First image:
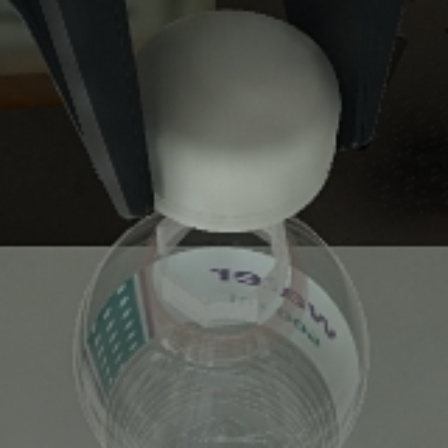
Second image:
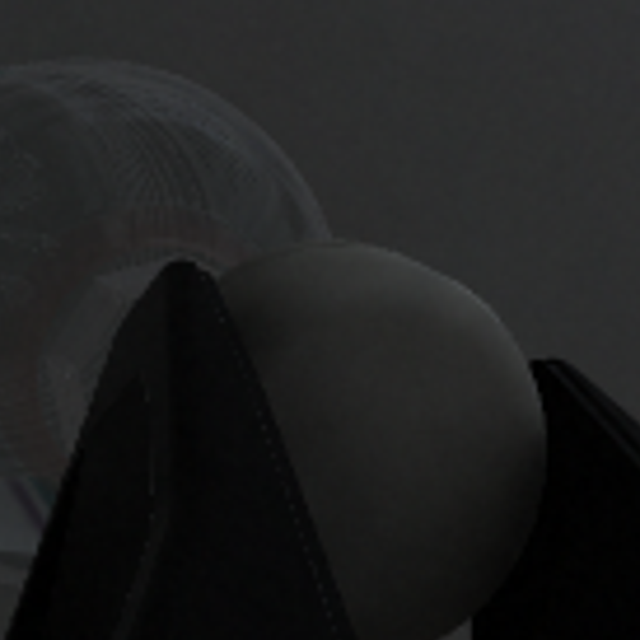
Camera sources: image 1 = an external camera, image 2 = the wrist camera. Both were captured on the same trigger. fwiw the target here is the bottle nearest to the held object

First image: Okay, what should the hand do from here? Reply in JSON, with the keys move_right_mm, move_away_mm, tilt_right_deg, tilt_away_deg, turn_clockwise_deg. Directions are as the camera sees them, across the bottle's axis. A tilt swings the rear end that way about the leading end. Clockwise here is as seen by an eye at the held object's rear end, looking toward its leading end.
{"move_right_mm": -0.4, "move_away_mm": 3.4, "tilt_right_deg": -1, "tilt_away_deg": -2, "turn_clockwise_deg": 0}
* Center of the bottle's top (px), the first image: (221, 243)
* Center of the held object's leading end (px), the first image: (227, 142)
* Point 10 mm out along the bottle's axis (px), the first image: (222, 211)
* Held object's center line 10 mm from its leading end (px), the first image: (231, 93)
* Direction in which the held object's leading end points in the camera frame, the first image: [-0.22, 0.51, 0.83]
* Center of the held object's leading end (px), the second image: (320, 428)
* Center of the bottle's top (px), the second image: (184, 387)
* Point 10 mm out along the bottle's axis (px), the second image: (213, 407)
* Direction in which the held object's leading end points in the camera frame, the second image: [-0.34, 0.05, 0.94]
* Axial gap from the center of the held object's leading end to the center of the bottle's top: 33.1 mm
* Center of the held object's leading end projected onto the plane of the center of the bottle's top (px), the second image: (203, 356)
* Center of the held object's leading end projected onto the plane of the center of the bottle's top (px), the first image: (223, 260)
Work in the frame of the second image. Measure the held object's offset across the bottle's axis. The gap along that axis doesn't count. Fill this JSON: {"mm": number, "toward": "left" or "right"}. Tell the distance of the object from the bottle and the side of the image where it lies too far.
{"mm": 1.9, "toward": "right"}
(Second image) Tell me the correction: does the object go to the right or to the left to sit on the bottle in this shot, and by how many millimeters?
To the left, 1.9 millimeters
